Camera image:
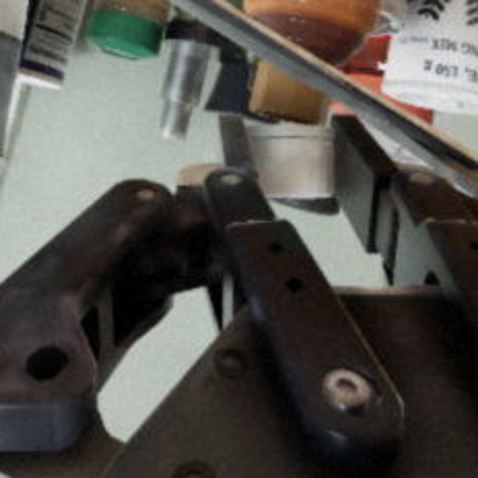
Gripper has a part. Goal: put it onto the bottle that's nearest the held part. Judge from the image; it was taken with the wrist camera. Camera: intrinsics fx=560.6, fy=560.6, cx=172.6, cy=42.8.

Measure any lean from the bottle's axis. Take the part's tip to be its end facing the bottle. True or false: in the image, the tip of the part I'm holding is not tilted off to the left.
False

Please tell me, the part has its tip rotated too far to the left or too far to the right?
Too far to the left.
